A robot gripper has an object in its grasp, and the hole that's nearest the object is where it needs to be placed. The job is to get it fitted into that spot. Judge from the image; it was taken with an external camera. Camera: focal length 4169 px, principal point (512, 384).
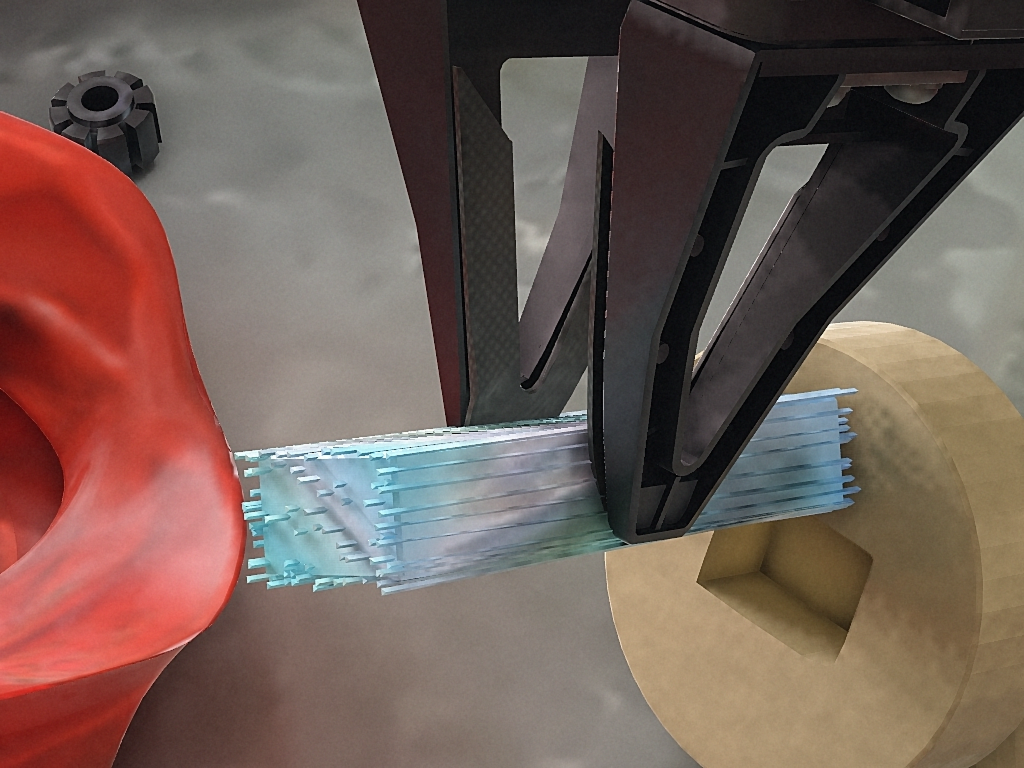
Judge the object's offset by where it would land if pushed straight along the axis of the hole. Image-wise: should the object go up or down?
Down
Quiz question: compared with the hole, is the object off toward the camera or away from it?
Toward it
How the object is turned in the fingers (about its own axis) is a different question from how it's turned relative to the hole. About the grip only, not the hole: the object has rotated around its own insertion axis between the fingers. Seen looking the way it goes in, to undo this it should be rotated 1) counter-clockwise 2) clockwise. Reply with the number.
2
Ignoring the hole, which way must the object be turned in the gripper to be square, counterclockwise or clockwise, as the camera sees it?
It must be turned clockwise in the gripper.
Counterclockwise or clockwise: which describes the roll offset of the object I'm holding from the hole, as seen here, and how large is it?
Counterclockwise, 29°.
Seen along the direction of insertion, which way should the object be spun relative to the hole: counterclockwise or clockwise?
It should be spun clockwise.
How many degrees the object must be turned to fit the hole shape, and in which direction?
29° clockwise
